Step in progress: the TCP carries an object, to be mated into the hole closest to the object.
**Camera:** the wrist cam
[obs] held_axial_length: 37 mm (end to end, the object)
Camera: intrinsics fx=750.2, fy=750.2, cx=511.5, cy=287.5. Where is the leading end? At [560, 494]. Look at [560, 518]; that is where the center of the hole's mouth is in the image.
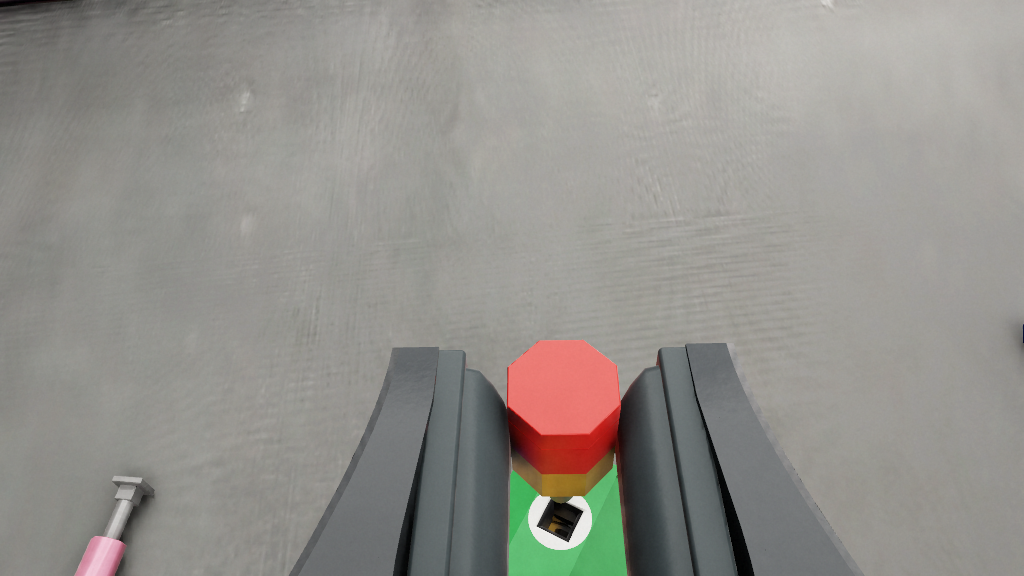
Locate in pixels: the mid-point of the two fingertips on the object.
[560, 391]

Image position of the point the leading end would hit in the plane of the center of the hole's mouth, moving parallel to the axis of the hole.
[561, 535]

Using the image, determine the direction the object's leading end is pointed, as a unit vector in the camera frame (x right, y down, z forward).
[0.04, 0.63, 0.77]

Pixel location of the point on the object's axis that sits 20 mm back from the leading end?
[561, 441]

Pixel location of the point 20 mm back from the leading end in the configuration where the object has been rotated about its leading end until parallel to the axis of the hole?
[560, 443]

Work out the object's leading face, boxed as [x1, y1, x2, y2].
[548, 482, 573, 506]

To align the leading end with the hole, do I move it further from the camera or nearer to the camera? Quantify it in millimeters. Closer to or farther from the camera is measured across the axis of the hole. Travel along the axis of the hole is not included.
4 mm further

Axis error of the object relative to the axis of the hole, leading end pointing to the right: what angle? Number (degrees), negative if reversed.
-0.7

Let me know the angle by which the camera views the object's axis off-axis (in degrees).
24.0

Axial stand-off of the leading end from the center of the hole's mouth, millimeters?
20 mm

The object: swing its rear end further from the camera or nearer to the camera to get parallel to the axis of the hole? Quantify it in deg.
0.9° nearer
